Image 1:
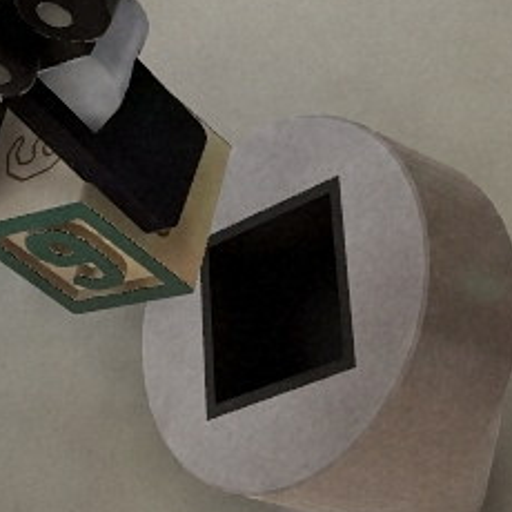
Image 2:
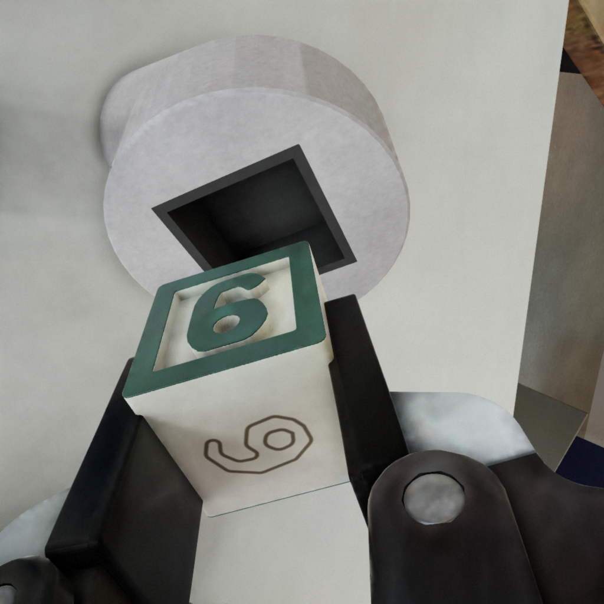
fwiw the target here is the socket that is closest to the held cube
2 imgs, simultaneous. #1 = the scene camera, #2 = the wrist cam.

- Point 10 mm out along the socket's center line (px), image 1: (235, 286)

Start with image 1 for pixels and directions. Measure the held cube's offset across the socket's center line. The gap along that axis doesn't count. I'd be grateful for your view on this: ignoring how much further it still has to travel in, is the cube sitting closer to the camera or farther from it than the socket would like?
farther

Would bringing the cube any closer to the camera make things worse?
No
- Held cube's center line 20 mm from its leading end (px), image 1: (81, 174)
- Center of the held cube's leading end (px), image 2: (258, 324)
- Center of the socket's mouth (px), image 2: (260, 236)
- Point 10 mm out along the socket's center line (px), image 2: (261, 264)
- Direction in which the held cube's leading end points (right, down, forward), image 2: [-0.08, -0.55, 0.83]

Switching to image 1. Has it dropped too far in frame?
No
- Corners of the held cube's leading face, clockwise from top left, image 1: (115, 178), (234, 148), (197, 293), (74, 315)

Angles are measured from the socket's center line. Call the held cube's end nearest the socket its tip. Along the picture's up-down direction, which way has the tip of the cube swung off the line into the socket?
Downward

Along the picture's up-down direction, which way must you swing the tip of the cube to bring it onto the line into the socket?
Upward
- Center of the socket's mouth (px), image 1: (271, 299)
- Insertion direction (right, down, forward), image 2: [-0.06, -0.74, 0.67]
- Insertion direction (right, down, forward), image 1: [0.74, 0.28, 0.61]

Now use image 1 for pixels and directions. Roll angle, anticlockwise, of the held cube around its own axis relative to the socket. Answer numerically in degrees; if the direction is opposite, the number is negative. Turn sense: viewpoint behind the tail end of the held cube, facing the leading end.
-8

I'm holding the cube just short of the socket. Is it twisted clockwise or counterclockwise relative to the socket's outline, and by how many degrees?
Clockwise, 8 degrees.
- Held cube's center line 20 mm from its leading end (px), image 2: (259, 394)
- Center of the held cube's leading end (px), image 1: (153, 232)
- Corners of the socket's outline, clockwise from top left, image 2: (166, 212), (293, 158), (345, 258), (236, 297)
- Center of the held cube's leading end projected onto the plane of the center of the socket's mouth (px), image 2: (258, 222)
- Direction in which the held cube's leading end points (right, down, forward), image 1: [0.64, 0.52, 0.57]
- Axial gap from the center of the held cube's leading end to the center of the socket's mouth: 32.3 mm
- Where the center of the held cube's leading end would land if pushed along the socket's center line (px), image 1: (276, 276)

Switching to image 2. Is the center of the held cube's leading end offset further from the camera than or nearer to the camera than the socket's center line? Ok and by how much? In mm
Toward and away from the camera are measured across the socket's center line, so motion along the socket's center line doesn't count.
Nearer, 4.5 mm

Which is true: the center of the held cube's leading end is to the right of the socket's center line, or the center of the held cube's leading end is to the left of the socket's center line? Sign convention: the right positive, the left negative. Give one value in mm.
-0.6

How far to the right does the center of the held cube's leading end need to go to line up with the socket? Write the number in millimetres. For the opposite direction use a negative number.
+0.6
